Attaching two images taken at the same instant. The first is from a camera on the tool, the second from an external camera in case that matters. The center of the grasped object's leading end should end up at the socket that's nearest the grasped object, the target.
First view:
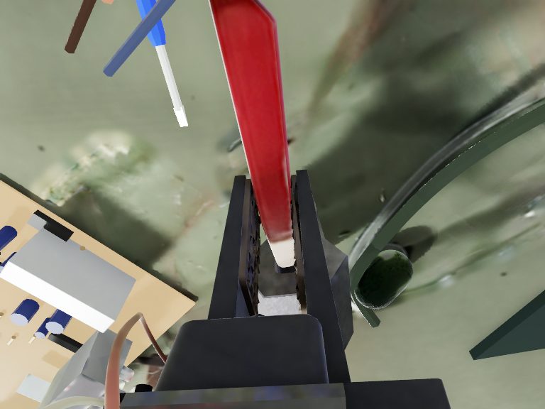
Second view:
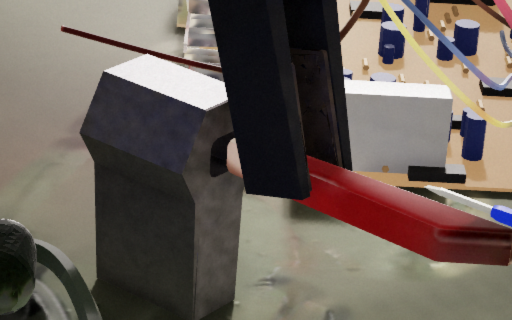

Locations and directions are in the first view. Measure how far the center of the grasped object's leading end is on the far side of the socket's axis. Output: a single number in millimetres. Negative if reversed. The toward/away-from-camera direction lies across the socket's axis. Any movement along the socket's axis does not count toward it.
-0.3
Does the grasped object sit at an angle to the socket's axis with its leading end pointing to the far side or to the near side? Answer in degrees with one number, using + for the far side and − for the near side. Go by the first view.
1
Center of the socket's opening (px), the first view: (292, 260)
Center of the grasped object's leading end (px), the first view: (287, 259)
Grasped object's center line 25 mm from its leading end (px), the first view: (278, 210)
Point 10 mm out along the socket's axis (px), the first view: (289, 242)
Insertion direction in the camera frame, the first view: [0.16, 0.86, 0.49]
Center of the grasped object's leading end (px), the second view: (231, 152)
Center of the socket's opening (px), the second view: (224, 154)
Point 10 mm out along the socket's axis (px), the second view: (246, 162)
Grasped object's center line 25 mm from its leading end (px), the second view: (288, 173)
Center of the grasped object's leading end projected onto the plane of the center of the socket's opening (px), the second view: (228, 150)
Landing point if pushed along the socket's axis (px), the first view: (287, 262)
